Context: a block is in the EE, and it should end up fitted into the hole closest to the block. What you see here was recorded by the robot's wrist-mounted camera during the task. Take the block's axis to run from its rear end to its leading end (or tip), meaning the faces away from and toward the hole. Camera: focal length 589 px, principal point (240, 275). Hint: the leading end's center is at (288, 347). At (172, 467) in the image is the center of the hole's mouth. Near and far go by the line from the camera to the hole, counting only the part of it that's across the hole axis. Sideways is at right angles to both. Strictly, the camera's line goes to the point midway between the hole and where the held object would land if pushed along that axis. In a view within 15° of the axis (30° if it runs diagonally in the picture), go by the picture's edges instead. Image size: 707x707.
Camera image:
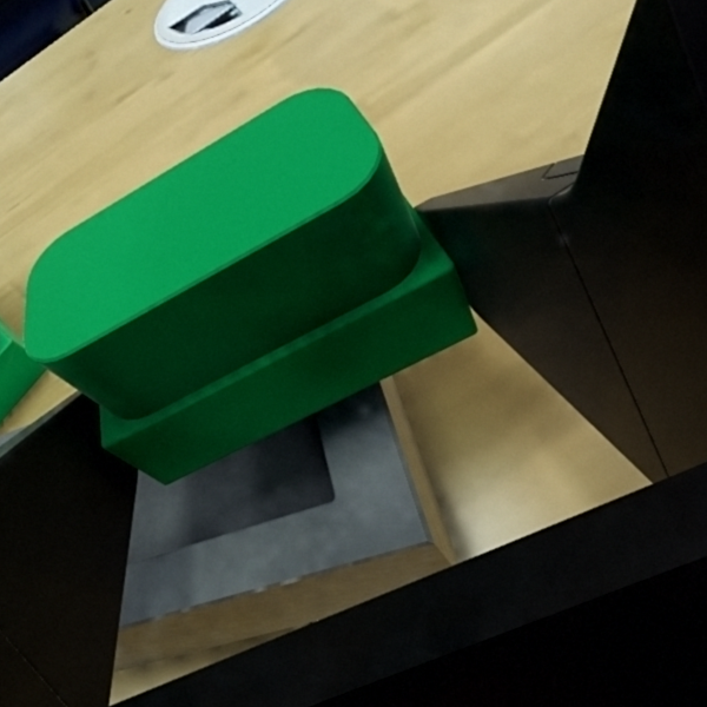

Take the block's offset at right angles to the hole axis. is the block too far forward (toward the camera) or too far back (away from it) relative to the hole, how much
too far forward, 8 mm
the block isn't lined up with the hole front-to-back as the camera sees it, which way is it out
forward, toward the camera
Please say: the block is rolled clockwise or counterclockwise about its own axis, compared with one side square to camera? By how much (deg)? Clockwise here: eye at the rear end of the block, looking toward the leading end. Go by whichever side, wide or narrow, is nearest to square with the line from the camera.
clockwise, 15.7°
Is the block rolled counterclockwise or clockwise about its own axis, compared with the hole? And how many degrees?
counterclockwise, 6.5°
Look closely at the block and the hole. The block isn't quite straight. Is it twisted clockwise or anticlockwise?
anticlockwise
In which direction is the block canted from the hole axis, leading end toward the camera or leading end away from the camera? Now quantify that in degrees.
toward, 2.7°
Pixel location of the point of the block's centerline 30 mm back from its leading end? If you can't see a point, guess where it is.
(212, 255)
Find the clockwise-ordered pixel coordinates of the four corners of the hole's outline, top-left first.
(51, 443), (299, 349), (336, 500), (39, 591)
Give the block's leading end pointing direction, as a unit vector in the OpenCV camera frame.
[0.46, 0.57, 0.68]
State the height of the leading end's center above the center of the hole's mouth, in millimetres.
9 mm
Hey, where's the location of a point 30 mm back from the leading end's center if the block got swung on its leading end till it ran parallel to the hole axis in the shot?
(218, 257)
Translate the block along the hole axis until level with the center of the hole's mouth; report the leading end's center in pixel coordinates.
(304, 367)
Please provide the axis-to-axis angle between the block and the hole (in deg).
2.8°
